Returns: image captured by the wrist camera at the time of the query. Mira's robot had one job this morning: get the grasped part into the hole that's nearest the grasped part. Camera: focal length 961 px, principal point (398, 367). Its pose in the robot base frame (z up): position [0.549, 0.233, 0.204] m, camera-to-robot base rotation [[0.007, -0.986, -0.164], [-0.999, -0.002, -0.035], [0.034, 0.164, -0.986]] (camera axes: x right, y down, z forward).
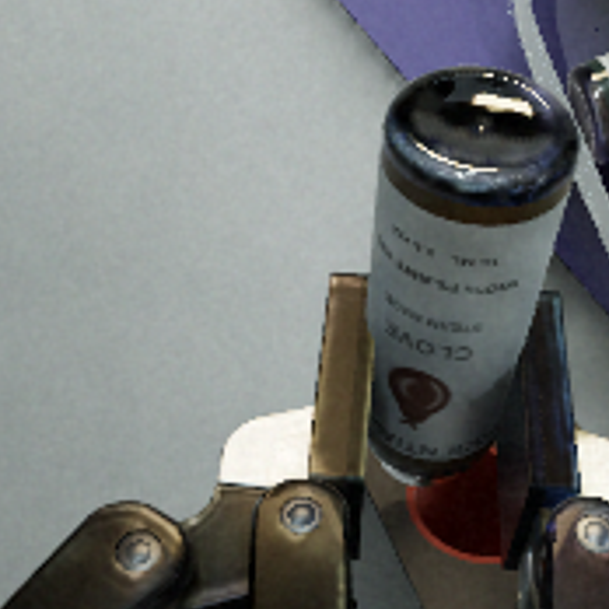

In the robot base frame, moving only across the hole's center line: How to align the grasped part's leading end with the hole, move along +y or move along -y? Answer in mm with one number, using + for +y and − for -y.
-12

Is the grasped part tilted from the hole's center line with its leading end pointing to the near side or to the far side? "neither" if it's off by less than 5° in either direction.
far side

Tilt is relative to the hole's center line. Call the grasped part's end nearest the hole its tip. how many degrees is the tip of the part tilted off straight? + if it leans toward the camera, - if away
-7°

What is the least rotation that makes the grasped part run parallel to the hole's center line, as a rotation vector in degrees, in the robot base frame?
[0, 8, 0]

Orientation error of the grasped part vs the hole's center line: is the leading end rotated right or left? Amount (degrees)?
1° left

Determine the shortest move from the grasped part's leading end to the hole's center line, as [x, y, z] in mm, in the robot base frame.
[-0.8, -12.1, -0.1]

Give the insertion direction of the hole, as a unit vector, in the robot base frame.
[-0.82, 0.06, -0.57]

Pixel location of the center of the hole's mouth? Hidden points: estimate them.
(480, 500)

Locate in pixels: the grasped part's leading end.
(422, 447)

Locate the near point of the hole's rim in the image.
(471, 555)

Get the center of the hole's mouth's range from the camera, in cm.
17.9 cm

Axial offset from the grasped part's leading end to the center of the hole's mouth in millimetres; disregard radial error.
14 mm

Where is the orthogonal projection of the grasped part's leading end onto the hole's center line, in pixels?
(491, 451)

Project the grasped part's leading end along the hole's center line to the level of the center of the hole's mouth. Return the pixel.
(415, 496)

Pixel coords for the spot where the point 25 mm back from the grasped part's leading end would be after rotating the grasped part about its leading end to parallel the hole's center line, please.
(438, 342)
